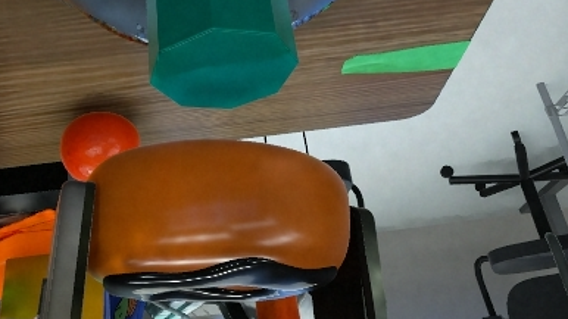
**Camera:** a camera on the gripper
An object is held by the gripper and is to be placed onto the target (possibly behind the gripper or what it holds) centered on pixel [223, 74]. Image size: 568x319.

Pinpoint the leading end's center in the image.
(215, 174)
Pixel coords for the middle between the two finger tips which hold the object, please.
(214, 190)
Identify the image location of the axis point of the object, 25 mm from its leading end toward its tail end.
(213, 281)
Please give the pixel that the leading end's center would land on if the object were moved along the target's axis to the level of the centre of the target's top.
(206, 74)
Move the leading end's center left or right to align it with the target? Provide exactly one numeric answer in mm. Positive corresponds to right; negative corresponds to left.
4
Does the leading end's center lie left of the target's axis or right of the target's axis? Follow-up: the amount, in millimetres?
left, 4 mm
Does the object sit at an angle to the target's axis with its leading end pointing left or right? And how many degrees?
right, 6°
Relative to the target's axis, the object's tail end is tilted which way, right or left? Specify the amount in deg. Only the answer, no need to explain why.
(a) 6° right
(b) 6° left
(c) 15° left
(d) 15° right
b
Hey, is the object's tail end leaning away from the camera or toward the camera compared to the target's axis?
away
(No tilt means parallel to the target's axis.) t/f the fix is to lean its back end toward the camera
true
